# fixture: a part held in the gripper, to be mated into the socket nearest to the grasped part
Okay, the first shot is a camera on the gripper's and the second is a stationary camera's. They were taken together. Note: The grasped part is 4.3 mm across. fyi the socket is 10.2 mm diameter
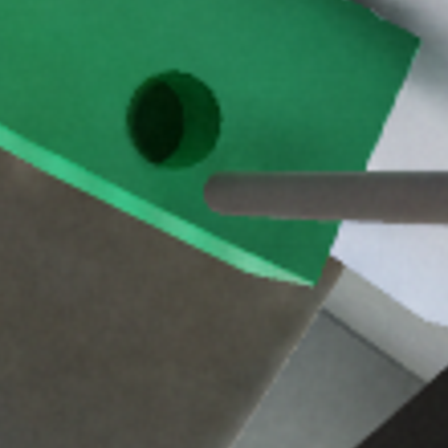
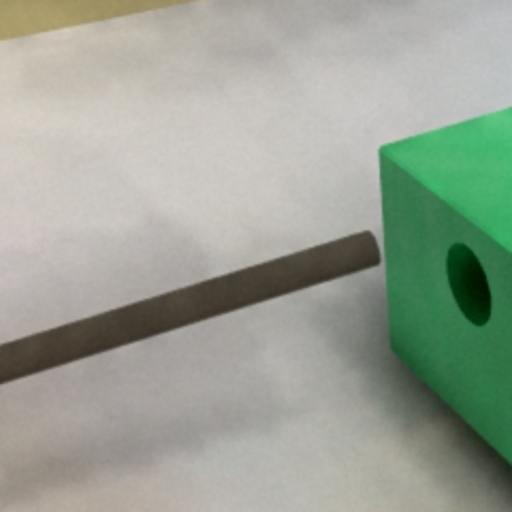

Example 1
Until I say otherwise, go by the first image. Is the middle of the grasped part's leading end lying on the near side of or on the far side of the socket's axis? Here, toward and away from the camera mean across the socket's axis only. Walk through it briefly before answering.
The first image: leading end at (224, 192), socket at (174, 120)
The second image: leading end at (373, 247), socket at (468, 284)
Let g be the gap along the axis, d the offset away from the first image's camera, and s the offset downward in the first image
s ≈ 7.1 mm
In the first image it looks 4.5 mm out along the axis: 0.29 g + 0.95 d - 0.06 s = 4.5
In the second image it looks 9.0 mm out along the axis: 0.91 g + 0.41 d - 0.07 s = 9.0
Solving: g = 9.4 mm, d = 2.3 mm
So: far side
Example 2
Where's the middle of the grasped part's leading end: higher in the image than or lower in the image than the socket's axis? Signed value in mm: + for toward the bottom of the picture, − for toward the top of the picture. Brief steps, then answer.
Leading end at (224, 192), socket at (174, 120)
Gap along the axis ≈ 9.4 mm
Pushed straight in, it lands at (195, 189)
Its miss has a component of 69.0 px toward the bottom of the picture
Scale that way ≈ 9.66 px/mm
Offset = 69.0 / 9.66 = 7.1 mm
So: 7.1
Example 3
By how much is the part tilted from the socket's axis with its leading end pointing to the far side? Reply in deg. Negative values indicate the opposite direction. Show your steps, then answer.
Leading end at (224, 192)
30 mm back along its center line: (373, 196)
If it were straight, that would be at (340, 202)
The difference has a component of 33.3 px to the far side
At about 11.22 px/mm, that's 33.3 / 11.22 = 3.0 mm
Its back end leans asin(3.0 / 30) = 6° that way, so its leading end points to the near side
So: -6
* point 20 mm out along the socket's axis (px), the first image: (237, 118)
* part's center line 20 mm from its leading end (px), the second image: (211, 298)
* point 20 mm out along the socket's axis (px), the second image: (313, 334)
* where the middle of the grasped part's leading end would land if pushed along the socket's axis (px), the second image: (444, 225)
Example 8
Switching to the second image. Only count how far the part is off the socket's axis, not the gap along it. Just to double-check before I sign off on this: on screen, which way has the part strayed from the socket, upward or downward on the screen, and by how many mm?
Upward, 7.4 mm
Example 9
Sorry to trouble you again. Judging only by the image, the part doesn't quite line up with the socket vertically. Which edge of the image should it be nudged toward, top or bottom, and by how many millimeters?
Bottom, 7.4 mm
